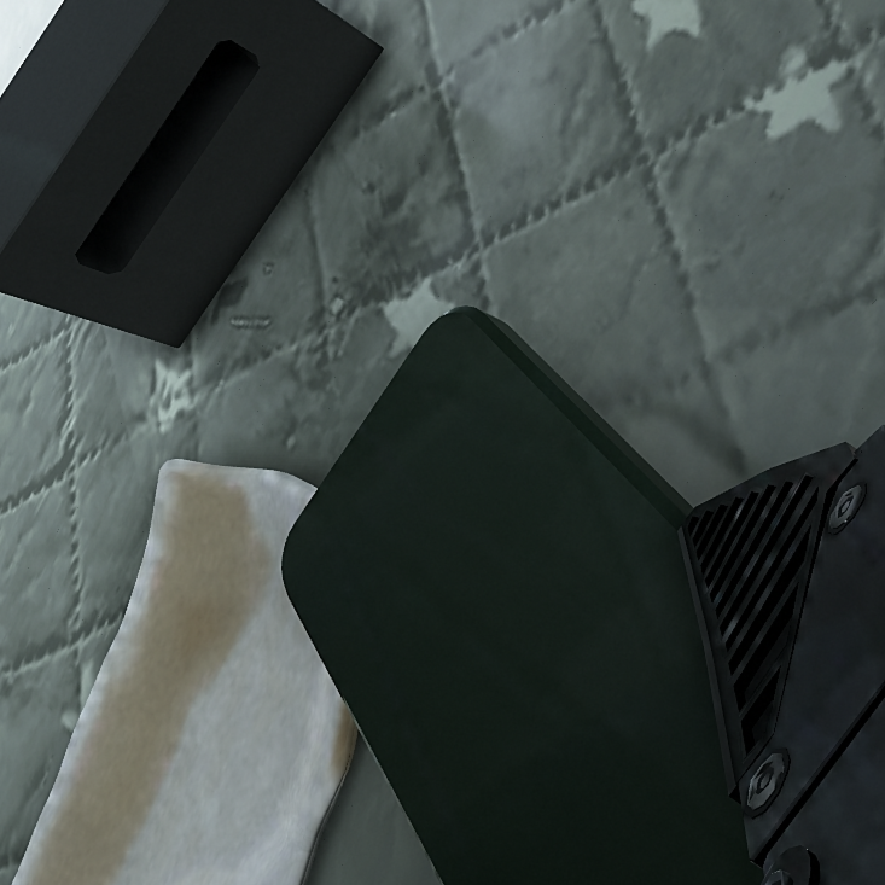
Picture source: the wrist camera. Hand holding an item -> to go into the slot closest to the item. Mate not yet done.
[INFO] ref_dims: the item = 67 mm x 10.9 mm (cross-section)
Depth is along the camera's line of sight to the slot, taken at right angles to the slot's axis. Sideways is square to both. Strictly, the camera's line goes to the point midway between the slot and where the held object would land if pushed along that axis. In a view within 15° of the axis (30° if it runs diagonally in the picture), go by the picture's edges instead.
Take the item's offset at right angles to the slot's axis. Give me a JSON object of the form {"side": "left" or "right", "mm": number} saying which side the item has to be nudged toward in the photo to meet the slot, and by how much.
{"side": "right", "mm": 5.9}
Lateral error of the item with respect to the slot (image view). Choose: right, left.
Left
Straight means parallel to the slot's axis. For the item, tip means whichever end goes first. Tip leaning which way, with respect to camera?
Away from the camera.
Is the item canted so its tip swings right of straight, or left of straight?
Right
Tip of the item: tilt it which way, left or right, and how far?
3° to the left
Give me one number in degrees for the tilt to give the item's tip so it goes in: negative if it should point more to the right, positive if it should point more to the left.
+3°
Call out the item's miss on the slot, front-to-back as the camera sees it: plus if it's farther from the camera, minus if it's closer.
+2.1 mm
